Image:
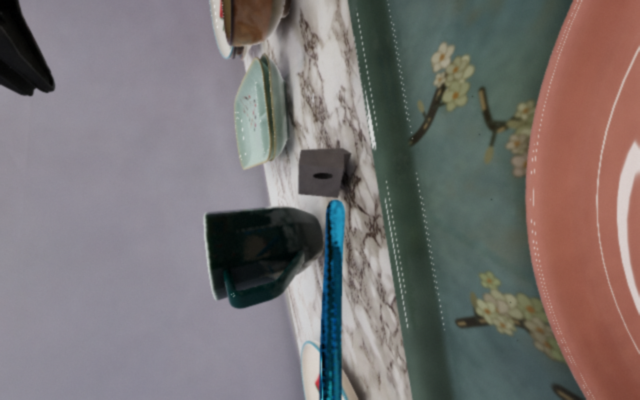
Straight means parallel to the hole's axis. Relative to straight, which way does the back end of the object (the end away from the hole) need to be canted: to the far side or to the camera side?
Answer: Far side
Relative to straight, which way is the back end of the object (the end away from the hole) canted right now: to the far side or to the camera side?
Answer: Camera side
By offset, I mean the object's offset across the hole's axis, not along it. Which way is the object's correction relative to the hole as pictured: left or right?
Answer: Left
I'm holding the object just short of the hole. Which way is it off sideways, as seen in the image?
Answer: Right.
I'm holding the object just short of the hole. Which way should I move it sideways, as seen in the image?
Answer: Left.
